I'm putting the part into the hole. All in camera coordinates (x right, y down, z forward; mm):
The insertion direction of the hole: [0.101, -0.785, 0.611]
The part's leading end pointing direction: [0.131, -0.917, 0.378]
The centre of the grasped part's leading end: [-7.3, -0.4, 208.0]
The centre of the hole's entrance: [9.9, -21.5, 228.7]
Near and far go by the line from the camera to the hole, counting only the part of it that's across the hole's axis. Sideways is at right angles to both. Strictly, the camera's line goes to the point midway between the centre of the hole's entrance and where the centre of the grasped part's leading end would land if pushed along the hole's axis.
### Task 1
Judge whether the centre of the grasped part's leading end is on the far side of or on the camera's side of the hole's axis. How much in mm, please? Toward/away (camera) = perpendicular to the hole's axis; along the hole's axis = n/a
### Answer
Camera's side, 2.3 mm
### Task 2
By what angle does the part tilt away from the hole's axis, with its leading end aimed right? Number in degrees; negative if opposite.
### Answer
1
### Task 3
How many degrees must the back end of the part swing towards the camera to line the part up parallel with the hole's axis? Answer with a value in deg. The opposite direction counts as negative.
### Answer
15
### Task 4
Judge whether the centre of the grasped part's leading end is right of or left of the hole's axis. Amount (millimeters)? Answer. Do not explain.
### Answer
Left, 14.4 mm
